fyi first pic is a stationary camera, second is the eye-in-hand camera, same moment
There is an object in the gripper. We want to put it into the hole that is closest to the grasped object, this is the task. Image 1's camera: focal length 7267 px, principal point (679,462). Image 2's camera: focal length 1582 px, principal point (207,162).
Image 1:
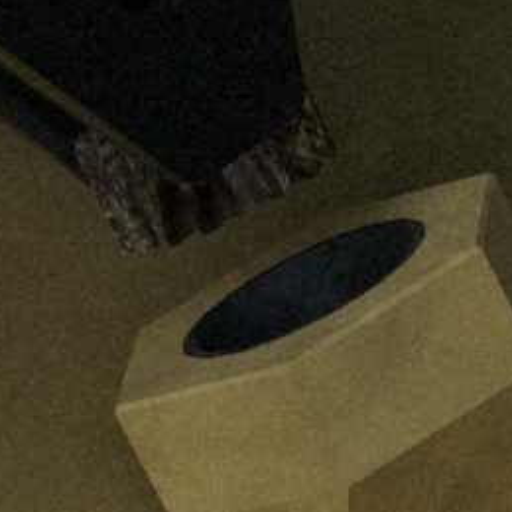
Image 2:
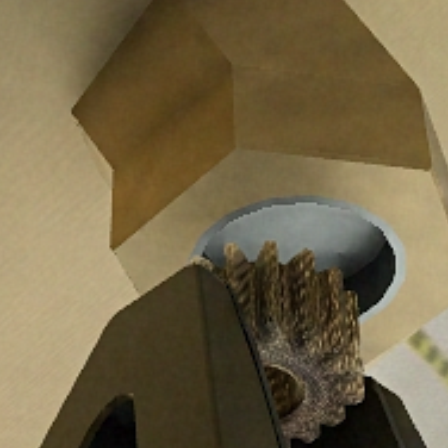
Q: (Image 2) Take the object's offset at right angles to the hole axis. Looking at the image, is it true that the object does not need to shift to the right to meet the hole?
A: No

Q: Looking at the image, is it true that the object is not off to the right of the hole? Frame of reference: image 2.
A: Yes

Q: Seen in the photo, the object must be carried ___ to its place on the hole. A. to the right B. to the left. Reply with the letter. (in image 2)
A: A

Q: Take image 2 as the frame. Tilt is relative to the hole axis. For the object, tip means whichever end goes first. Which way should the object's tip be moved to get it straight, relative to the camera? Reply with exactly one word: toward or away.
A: toward

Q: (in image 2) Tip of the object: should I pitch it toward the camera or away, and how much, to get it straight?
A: Toward, 5°

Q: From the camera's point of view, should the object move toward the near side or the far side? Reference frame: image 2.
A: Toward the far side.

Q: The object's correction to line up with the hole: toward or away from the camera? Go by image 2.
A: Away

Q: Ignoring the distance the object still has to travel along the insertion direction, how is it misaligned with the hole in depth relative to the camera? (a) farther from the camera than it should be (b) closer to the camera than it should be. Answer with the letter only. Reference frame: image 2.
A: b
